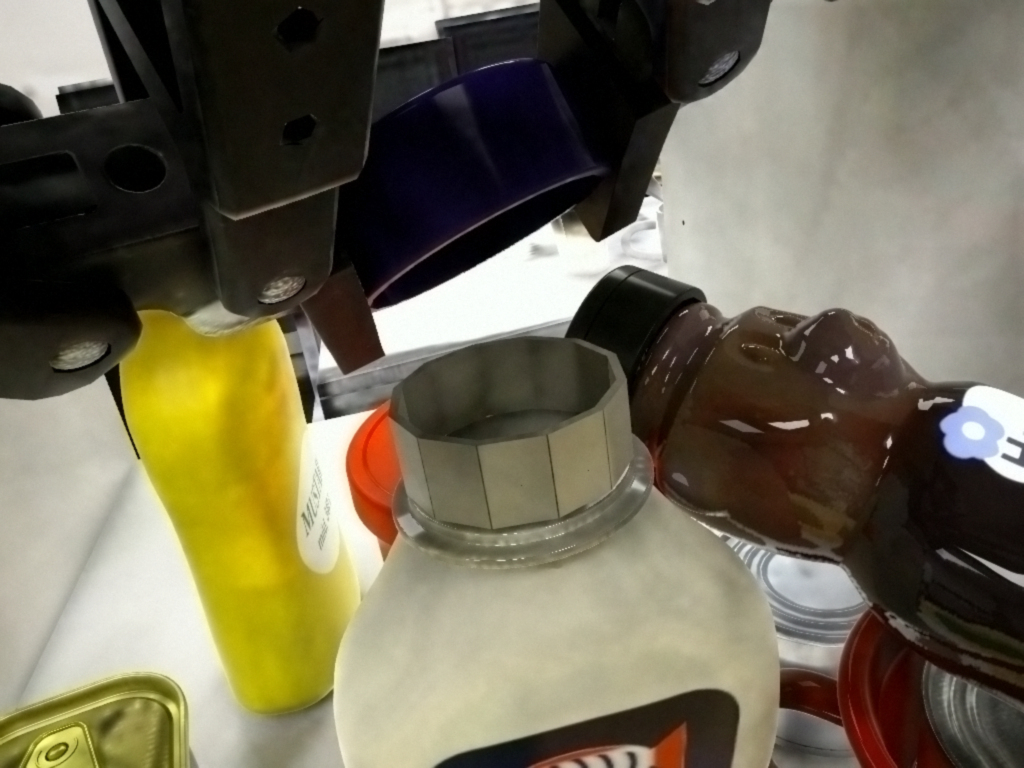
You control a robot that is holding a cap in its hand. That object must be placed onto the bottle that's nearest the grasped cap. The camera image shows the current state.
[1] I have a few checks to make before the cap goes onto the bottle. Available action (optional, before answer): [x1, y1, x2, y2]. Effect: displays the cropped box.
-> [240, 0, 770, 530]
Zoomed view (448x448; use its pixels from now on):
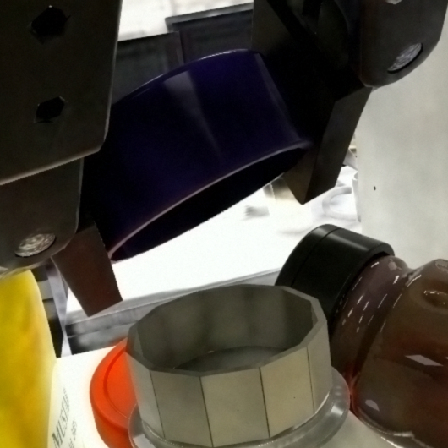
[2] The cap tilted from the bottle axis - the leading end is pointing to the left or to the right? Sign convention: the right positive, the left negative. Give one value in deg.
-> 19
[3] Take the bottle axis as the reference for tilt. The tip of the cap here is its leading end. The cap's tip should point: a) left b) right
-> a
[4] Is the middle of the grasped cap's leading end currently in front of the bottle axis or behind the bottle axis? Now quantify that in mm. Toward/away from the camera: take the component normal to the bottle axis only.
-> 3.5 mm behind
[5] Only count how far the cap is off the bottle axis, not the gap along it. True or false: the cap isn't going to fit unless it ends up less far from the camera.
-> True
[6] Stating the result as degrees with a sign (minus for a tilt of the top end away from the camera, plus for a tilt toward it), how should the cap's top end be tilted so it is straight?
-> +23°
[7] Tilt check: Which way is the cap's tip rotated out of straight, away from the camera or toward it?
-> The tip is rotated 23° toward the camera.
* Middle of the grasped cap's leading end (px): (208, 208)
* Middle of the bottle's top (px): (224, 323)
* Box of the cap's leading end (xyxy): [99, 144, 316, 266]
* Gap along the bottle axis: 19.7 mm
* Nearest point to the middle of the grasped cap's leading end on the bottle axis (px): (206, 214)
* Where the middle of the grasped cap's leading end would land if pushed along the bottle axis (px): (226, 315)
